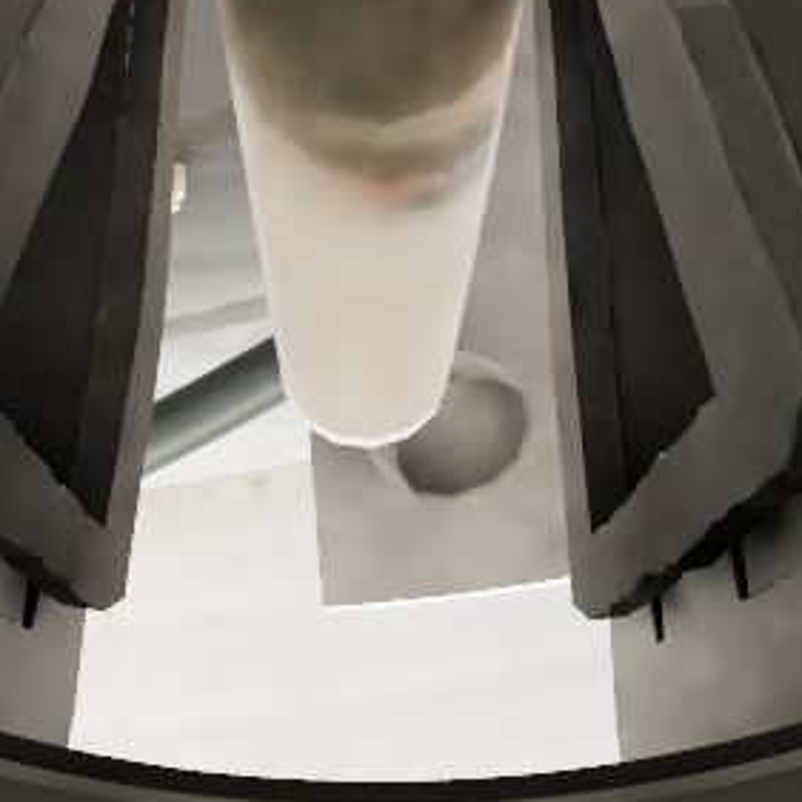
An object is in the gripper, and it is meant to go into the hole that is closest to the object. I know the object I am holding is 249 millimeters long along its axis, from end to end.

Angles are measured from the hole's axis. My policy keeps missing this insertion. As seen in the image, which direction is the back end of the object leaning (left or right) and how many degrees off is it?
Right, 12.5 degrees

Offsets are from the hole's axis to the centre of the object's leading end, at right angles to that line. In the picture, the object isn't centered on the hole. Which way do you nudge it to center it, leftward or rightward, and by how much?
Rightward, 9.8 mm

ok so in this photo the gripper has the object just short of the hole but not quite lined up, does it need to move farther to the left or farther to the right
farther to the right

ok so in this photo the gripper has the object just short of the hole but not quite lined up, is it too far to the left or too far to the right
too far to the left

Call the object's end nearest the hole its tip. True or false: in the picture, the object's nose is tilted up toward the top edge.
False

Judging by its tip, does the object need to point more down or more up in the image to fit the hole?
up

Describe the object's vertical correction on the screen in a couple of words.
Move it down
